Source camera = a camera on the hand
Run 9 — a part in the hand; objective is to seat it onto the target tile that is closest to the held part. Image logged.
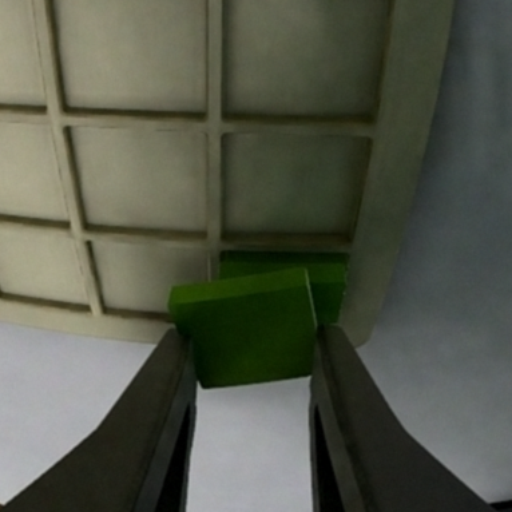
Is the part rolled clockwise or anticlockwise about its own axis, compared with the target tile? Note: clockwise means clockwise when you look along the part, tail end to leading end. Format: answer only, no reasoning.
anticlockwise
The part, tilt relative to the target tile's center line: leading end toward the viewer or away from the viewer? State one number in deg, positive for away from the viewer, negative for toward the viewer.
9
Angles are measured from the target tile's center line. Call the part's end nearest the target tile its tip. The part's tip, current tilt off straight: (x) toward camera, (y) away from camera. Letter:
y
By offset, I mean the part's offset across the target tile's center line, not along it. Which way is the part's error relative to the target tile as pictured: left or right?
Left
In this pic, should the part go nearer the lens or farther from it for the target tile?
Farther
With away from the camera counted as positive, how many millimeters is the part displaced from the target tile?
-5.9 mm
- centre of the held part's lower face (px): (250, 324)
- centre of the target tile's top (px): (278, 321)
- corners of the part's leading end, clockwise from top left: (170, 285), (305, 265), (322, 355), (203, 371)
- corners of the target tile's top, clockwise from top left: (216, 280), (348, 282), (330, 353), (218, 351)
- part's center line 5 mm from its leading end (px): (250, 342)
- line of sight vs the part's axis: 45 degrees
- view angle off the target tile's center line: 53 degrees
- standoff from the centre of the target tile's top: 5.3 mm
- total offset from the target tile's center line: 8.2 mm
